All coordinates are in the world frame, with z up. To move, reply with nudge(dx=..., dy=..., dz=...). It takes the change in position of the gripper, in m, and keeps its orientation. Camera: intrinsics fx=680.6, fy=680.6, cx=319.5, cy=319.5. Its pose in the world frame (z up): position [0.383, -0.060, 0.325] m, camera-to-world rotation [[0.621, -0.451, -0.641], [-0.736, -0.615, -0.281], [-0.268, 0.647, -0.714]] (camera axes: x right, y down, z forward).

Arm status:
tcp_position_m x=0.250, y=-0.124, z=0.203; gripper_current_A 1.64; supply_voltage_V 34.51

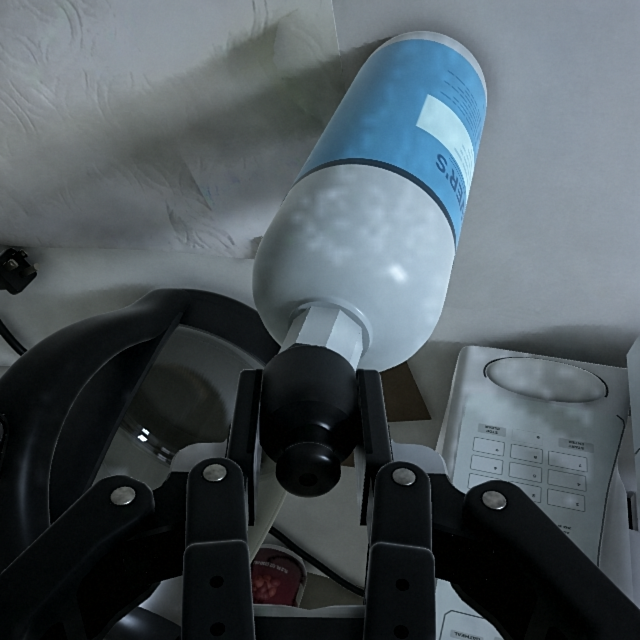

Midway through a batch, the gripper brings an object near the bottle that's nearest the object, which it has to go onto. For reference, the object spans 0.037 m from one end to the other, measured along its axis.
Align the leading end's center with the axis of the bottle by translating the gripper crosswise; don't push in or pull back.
nudge(dx=0.000, dy=0.000, dz=0.000)
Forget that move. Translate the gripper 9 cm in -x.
nudge(dx=-0.090, dy=0.000, dz=0.000)
